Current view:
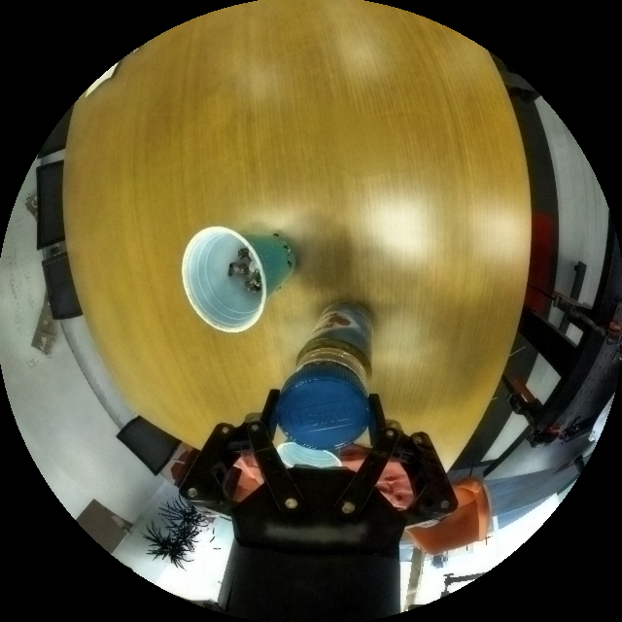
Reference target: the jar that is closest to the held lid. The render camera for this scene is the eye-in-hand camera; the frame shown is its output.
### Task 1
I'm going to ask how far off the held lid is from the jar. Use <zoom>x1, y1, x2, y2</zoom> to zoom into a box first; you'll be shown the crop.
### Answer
<zoom>270, 330, 400, 460</zoom>
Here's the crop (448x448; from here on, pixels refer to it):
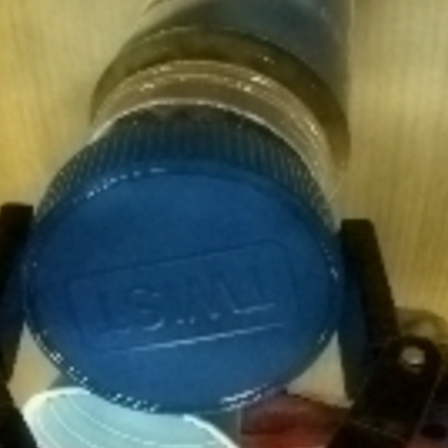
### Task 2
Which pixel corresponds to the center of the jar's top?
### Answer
[198, 199]
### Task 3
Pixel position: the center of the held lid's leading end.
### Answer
[183, 255]
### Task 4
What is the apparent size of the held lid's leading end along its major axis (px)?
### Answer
303
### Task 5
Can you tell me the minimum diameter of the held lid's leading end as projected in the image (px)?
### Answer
249
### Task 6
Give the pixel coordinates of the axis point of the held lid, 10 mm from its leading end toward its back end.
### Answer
[182, 279]
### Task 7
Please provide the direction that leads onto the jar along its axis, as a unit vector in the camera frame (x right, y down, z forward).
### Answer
[0.27, -0.38, 0.88]
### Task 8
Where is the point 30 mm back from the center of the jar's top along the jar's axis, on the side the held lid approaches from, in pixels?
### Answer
[170, 286]
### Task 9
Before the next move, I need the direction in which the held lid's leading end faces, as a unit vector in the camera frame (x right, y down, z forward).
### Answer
[0.08, -0.16, 0.98]
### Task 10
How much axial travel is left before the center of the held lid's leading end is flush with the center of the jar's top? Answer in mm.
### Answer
19.4 mm
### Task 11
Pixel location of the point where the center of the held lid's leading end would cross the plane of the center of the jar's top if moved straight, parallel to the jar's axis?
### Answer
[200, 201]
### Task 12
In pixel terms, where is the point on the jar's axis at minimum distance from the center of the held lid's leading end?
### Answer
[181, 253]
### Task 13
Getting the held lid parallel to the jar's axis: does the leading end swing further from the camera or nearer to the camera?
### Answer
nearer
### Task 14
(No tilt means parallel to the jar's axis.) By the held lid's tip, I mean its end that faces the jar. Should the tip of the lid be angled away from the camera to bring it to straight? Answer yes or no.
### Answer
no
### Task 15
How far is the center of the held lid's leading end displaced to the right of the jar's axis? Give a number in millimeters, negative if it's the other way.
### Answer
0.6
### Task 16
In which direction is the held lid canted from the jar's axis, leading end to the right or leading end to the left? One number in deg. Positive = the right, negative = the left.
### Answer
-8.3
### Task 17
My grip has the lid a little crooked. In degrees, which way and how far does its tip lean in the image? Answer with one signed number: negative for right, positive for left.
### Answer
8.3°
